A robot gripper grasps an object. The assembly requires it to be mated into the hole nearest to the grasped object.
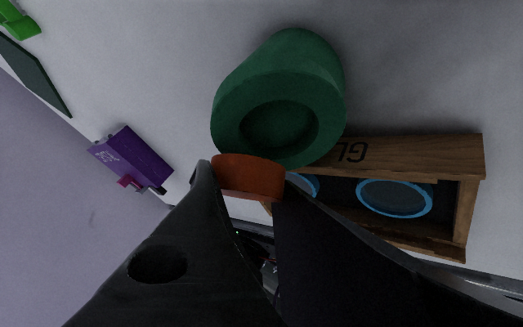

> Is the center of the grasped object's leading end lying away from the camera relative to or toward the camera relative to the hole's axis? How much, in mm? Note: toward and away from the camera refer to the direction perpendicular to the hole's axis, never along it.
away, 10.8 mm

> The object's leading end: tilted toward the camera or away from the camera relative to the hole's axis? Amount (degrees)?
toward, 23°

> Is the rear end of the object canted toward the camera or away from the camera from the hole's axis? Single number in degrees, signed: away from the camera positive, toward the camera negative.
23

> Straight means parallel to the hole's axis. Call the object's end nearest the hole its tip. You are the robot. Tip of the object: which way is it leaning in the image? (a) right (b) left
a

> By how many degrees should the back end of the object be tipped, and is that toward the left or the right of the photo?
13°, toward the right.

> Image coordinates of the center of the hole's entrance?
(278, 134)

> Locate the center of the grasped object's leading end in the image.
(249, 165)

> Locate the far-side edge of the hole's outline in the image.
(278, 159)

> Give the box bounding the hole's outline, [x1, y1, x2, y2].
[237, 100, 318, 159]

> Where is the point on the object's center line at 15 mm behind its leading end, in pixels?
(243, 196)

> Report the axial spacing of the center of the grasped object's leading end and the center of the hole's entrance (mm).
8.6 mm

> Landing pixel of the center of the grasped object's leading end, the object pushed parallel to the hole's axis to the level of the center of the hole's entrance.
(248, 151)

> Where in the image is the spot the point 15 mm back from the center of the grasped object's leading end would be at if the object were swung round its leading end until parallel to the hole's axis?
(249, 192)

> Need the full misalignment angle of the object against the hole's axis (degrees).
26°
